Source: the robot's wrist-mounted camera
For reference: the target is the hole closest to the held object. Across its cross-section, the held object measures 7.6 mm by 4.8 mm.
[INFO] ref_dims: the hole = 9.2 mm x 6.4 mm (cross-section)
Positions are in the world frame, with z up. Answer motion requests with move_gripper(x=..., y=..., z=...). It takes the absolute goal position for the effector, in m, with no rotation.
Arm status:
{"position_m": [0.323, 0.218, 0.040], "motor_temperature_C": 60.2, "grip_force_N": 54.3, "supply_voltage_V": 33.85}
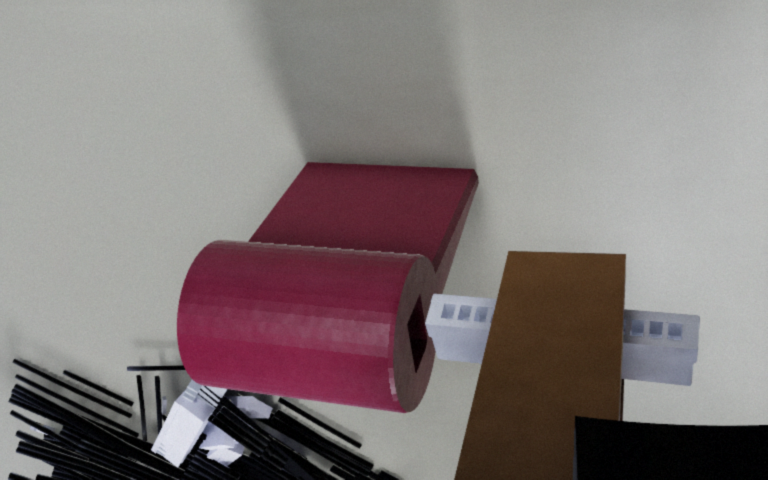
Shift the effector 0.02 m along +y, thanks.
move_gripper(x=0.323, y=0.238, z=0.040)
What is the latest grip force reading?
54.3 N
